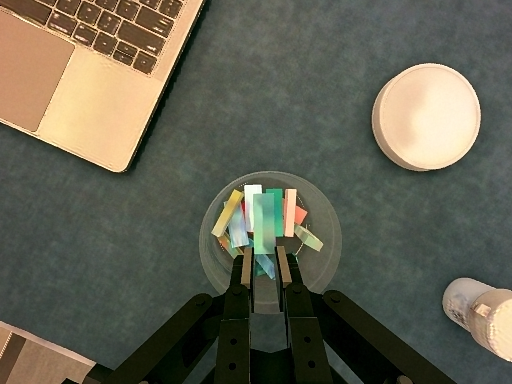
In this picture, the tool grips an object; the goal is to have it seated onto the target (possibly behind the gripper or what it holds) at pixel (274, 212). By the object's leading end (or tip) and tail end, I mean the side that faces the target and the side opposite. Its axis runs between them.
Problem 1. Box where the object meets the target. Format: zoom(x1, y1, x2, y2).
zoom(180, 170, 290, 280)
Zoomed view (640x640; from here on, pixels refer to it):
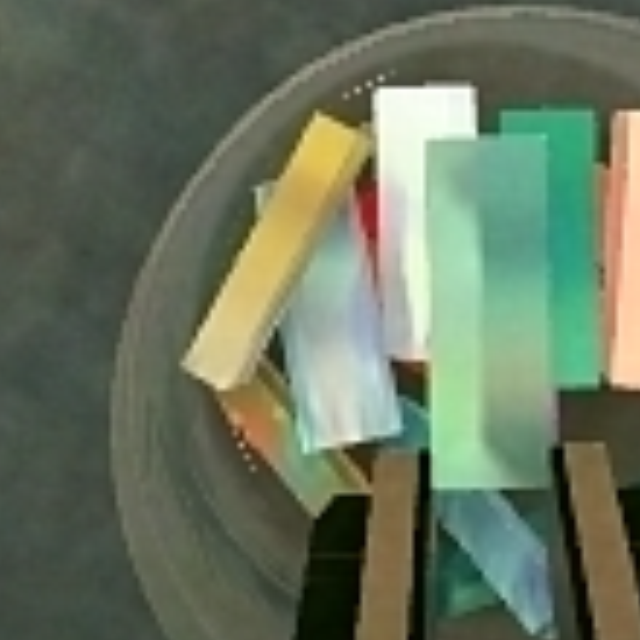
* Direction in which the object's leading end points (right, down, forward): [-0.03, 0.03, 1.00]
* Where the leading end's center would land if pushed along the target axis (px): [467, 272]

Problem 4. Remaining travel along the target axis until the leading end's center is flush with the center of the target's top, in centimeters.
Can't tell exactly when looking along the axis: about 1.8 to 3.9 cm. A look from the side would settle it.

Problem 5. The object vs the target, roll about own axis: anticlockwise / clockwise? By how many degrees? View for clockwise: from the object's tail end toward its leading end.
Clockwise, 1°

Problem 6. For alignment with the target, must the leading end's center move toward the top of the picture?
Yes

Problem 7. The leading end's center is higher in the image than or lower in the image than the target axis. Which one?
Lower
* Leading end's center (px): [486, 305]
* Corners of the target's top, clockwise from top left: [498, 110], [596, 107], [602, 388], [504, 391]
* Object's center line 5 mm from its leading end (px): [488, 310]

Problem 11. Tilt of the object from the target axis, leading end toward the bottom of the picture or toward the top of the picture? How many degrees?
Unclear from this view: somewhere between 10° up and 18° down. I'd look again from closer, or from another side.
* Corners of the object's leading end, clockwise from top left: [425, 138], [541, 136], [547, 474], [430, 476]

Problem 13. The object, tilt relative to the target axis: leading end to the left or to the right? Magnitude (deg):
Hard to tell from this view: probably between 5° left and 23° right. I'd look again from closer, or from another side.
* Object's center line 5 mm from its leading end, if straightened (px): [489, 312]
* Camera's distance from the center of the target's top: 20.1 cm
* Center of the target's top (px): [550, 249]
